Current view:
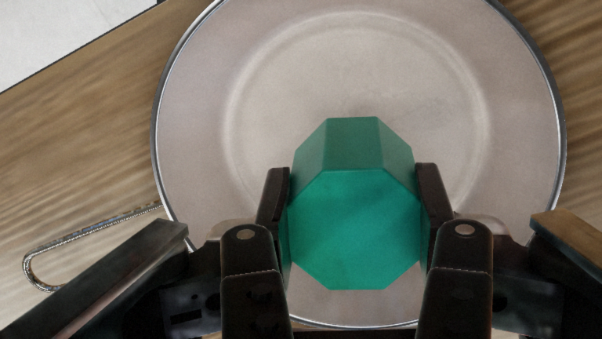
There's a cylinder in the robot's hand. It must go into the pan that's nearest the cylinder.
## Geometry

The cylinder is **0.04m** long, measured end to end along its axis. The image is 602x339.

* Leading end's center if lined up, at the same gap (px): (349, 171)
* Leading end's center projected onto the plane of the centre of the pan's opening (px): (353, 165)
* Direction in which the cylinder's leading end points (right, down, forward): [0.07, -0.42, 0.91]
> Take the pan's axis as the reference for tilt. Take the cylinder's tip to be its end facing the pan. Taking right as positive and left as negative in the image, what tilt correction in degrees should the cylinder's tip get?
3°
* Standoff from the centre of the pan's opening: 4.1 mm
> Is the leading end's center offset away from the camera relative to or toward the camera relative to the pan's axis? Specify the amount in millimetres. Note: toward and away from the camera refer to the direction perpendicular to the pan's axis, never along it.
Toward, 0.6 mm
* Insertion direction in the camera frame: [0.12, -0.42, 0.90]
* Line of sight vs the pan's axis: 25°
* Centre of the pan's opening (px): (349, 166)
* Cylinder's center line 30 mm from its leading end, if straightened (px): (348, 215)
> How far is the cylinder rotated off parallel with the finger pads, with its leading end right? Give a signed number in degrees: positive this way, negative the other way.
0
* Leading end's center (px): (353, 170)
